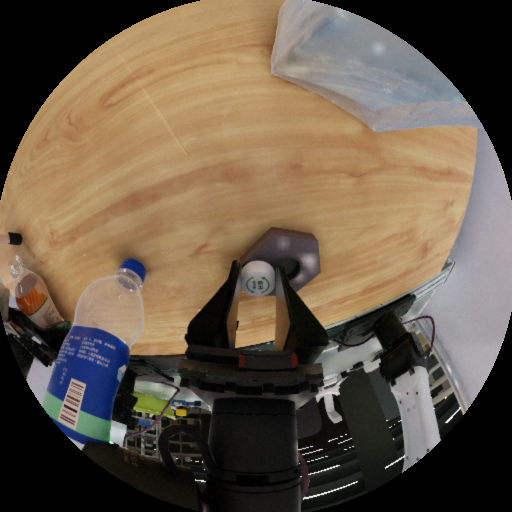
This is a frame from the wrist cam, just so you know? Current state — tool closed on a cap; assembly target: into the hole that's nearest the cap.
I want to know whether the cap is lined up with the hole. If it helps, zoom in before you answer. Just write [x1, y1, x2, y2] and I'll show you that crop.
[180, 170, 330, 320]
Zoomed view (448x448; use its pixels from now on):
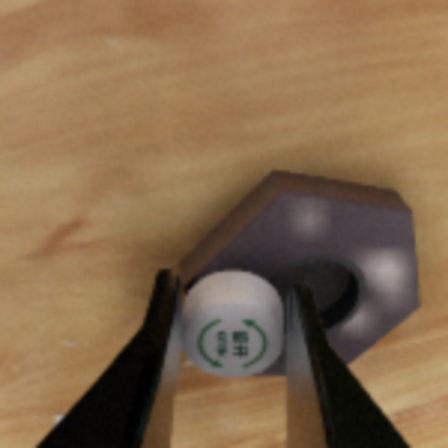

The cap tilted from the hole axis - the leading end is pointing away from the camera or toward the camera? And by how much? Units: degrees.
6° away

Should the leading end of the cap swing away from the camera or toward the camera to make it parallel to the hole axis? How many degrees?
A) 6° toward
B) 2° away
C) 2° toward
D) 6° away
A

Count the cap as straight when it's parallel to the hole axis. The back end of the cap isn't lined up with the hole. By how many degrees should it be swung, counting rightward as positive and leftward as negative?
+8°

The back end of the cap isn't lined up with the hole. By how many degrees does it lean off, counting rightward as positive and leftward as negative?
-8°

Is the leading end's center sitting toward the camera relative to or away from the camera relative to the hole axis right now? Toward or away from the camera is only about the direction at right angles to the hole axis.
Toward

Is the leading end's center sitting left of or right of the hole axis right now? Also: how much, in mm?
25.2 mm left

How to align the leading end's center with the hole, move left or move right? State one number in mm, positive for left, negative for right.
-25.2
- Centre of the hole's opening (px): (313, 300)
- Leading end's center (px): (232, 311)
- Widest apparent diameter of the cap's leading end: 99 px
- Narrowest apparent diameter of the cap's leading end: 77 px
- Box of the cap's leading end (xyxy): [183, 270, 282, 347]
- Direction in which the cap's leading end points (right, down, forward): [0.02, -0.54, 0.84]
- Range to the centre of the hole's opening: 17.6 cm
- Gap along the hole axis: 4.0 mm
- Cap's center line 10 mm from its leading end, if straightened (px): (238, 333)
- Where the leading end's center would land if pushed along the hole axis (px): (231, 302)
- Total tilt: 10°
